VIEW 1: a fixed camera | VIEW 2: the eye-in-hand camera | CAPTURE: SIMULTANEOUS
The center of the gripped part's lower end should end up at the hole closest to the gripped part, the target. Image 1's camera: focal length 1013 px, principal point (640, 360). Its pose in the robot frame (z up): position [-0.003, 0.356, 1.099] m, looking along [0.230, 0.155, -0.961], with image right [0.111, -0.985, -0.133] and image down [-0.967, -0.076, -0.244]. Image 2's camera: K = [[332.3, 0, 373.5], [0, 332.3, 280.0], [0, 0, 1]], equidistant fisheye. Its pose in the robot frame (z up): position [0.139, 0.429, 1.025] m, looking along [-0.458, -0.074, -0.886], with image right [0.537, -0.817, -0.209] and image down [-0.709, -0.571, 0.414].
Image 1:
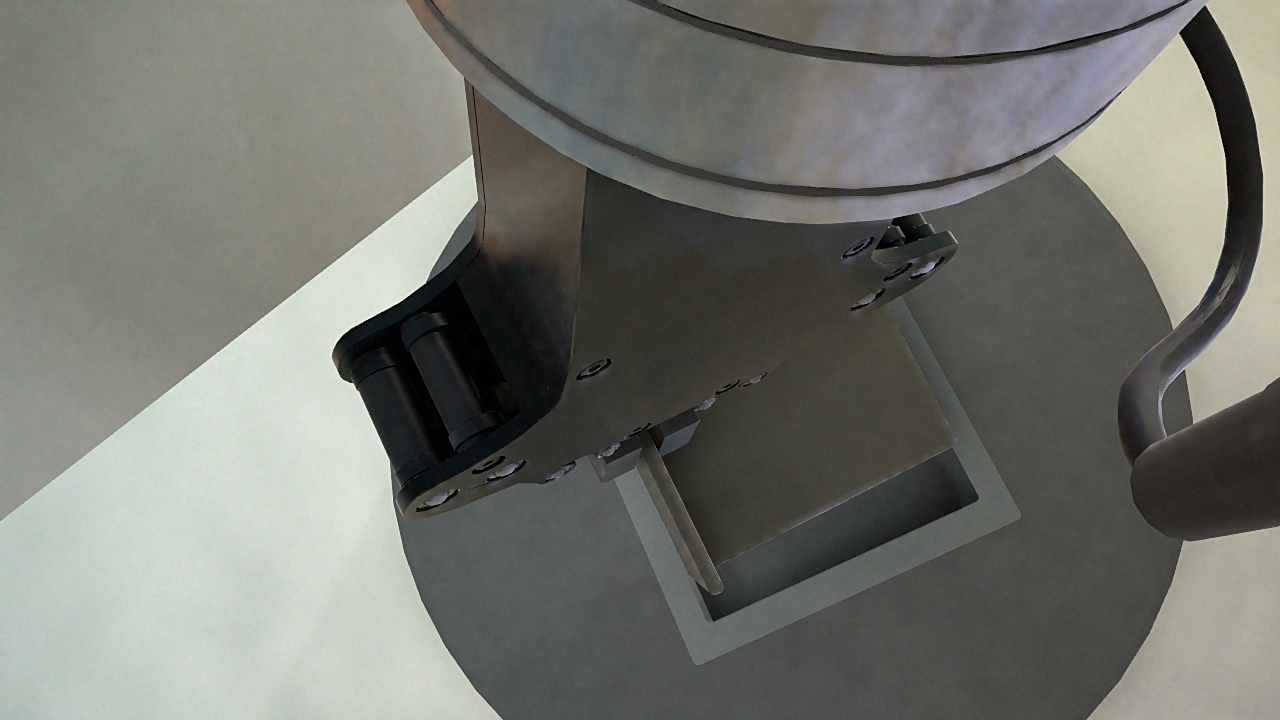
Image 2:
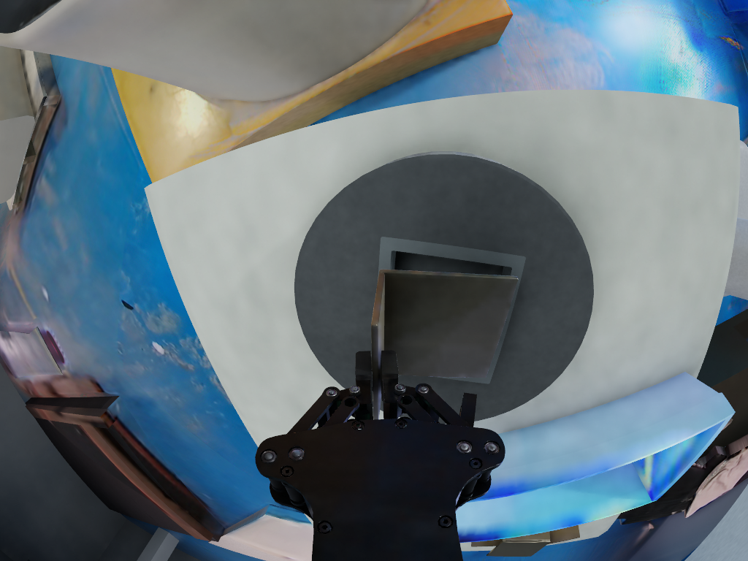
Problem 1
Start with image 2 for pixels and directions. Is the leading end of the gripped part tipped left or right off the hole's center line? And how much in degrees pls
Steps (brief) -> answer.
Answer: Leading end at (441, 330)
30 mm back along its center line: (444, 372)
If it were straight, that would be at (438, 363)
The difference has a component of 6.0 px right
At about 2.01 px/mm, that's 6.0 / 2.01 = 3.0 mm
Its tail end leans asin(3.0 / 30) = 6° that way, so its leading end points left
So: left, 6 degrees
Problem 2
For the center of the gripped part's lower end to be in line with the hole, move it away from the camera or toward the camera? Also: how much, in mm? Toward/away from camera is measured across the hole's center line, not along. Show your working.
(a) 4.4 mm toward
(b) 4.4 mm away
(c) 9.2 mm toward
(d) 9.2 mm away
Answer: Leading end at (441, 330), hole at (442, 318)
Gap along the axis ≈ 27.7 mm
Pushed straight in, it lands at (442, 306)
Its miss has a component of 12.4 px toward the camera
Scale that way ≈ 1.35 px/mm
Offset = 12.4 / 1.35 = 9.2 mm
So: d
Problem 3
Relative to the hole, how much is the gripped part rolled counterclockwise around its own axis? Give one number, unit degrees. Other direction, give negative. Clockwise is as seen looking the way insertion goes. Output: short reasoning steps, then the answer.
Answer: Across its leading end, its midline runs from (379, 327) to (500, 332)
Matched to the hole, that would run from (379, 325) to (499, 333)
So it's rolled about 2° counterclockwise
So: 2
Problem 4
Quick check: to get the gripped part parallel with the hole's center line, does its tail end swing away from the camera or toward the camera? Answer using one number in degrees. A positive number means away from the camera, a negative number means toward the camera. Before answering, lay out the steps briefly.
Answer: If it were straight, the gripped part would be seen about 33° from end-on
It's seen about 45° from end-on
Its tail end leans 45 - 33 = 12° away from the camera, so its leading end points toward the camera
So: -12
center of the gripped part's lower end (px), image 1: (747, 356)
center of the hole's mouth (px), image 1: (770, 411)
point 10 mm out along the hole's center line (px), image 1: (769, 403)
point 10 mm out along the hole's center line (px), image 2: (441, 327)
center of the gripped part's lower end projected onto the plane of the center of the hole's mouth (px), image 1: (750, 382)
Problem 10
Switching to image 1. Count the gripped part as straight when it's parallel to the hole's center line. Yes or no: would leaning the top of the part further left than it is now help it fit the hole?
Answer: yes
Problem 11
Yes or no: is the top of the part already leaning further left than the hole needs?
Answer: no
